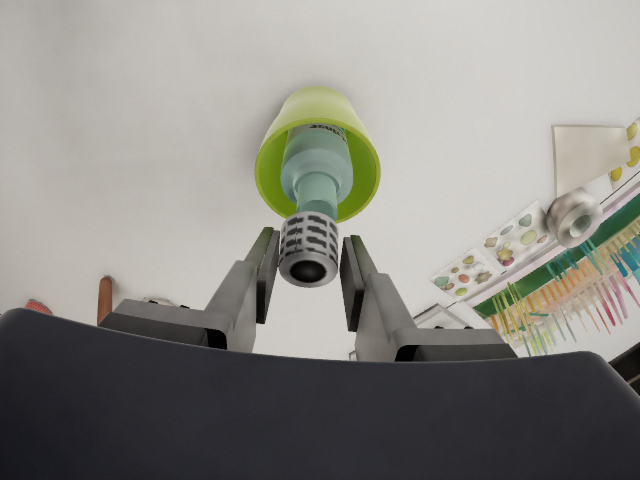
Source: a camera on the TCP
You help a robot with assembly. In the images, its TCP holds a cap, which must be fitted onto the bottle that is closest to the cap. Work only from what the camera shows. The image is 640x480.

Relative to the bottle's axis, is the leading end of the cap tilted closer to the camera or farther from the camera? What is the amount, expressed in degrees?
5° closer
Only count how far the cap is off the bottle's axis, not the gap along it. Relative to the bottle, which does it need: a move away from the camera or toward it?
toward
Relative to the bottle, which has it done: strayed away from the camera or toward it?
away
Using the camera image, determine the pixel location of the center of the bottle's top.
(317, 214)
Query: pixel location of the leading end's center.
(309, 233)
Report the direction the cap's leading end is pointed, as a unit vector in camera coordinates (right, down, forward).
[0.02, -0.72, 0.69]
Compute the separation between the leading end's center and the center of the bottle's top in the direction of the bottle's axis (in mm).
8.2
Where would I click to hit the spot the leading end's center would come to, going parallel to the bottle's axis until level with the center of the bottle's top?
(310, 222)
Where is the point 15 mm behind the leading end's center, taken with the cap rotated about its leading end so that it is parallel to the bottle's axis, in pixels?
(309, 255)
